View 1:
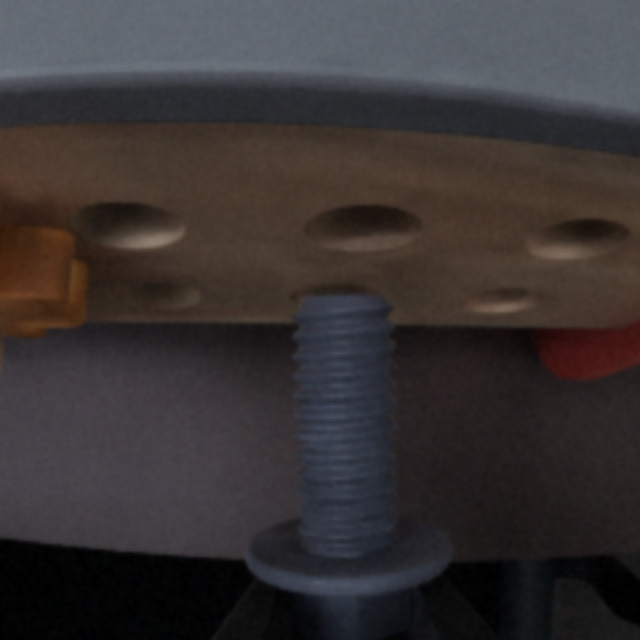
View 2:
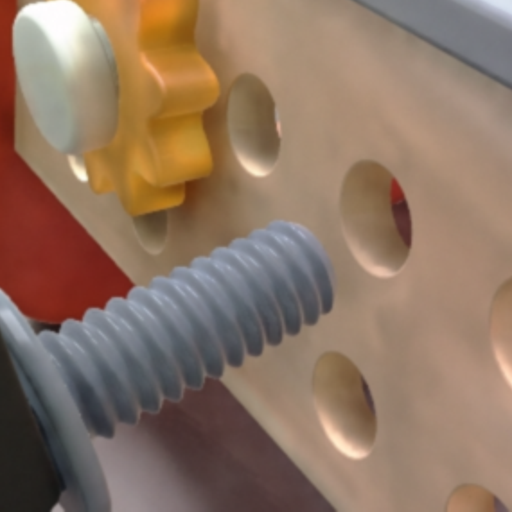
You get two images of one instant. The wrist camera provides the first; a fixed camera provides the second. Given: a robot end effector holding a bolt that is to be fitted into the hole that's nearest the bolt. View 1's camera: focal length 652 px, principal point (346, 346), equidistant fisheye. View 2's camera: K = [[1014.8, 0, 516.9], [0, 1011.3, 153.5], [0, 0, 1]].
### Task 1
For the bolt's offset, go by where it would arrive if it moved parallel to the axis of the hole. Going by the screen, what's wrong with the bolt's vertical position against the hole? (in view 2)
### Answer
It's low
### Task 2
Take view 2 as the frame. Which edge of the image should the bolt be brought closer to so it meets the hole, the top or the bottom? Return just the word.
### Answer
top
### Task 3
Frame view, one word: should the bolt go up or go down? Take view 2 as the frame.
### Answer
up
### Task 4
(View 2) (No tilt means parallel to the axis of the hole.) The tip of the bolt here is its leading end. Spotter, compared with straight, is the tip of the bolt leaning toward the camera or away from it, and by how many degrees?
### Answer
Toward the camera, 7.2°
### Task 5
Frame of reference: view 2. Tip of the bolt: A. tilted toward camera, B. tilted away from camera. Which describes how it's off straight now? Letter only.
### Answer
A
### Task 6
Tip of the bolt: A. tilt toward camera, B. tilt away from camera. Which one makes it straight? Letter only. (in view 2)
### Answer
B
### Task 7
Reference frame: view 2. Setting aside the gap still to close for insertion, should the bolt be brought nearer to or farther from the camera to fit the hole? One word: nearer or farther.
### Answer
nearer
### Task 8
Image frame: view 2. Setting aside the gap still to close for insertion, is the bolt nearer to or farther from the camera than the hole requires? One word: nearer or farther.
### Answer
farther
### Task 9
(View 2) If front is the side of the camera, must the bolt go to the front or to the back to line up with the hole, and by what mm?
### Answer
To the front, 5.4 mm.
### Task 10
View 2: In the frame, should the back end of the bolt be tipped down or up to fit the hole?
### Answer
up
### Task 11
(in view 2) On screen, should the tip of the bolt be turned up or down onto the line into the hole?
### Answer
down
